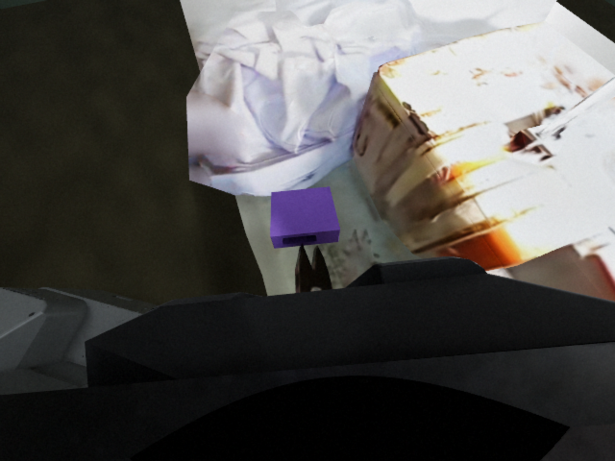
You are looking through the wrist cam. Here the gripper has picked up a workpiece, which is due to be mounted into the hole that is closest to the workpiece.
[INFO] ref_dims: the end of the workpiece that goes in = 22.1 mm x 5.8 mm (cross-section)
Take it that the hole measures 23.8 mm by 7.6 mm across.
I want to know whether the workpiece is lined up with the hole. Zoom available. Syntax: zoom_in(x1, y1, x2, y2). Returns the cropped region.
zoom_in(250, 200, 350, 300)
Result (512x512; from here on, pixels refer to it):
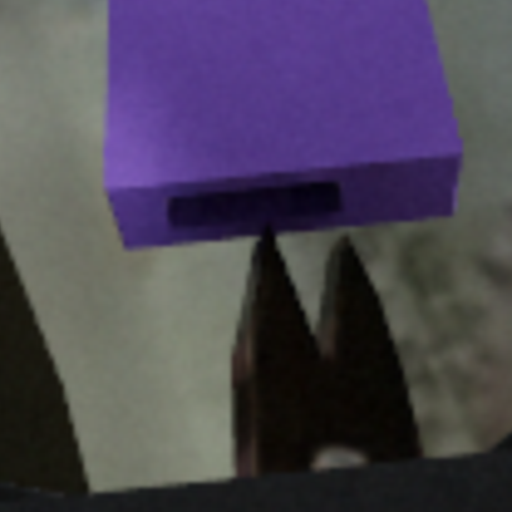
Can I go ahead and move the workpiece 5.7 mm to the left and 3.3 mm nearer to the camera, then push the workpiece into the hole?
No. Turn the workpiece 24 deg anticlockwise, as seen from its tail end. Then make that move, and push it straight in.
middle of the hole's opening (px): (254, 205)
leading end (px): (300, 237)
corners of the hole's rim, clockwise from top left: (162, 198), (342, 179), (342, 212), (170, 229)
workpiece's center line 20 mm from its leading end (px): (317, 371)
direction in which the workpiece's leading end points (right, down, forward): [-0.10, -0.78, 0.62]
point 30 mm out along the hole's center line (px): (272, 413)
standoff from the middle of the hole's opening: 3.7 mm
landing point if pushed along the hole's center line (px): (297, 214)
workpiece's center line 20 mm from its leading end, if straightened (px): (315, 372)
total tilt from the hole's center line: 0 deg
